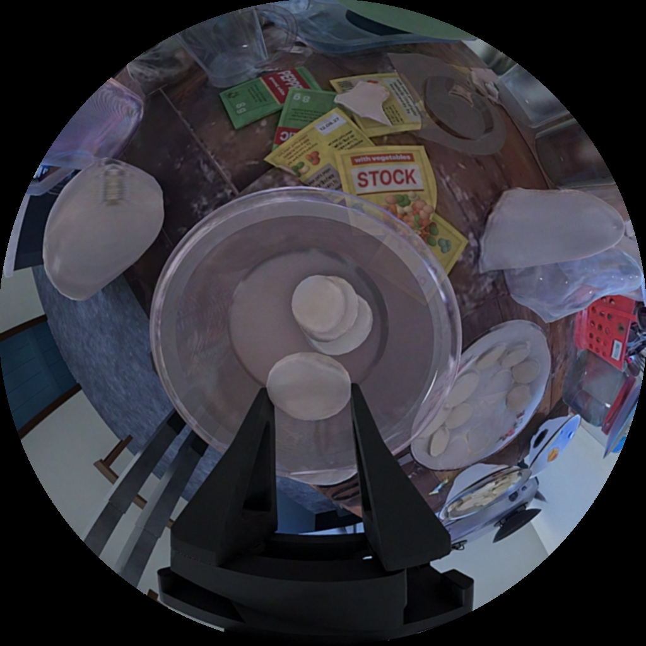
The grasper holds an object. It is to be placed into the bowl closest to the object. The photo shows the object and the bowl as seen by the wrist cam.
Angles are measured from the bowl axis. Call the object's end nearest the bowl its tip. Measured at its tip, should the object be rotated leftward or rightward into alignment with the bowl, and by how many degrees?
Rightward, 3°
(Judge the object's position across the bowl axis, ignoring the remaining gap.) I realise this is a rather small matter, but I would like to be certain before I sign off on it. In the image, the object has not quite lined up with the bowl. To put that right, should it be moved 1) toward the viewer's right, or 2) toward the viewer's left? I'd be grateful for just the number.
2
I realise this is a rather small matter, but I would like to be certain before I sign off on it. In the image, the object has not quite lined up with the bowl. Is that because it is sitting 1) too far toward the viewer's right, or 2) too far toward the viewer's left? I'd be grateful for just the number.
1
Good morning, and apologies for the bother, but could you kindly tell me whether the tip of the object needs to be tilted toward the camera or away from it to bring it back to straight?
Away
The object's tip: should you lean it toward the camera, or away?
away
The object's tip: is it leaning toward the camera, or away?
toward
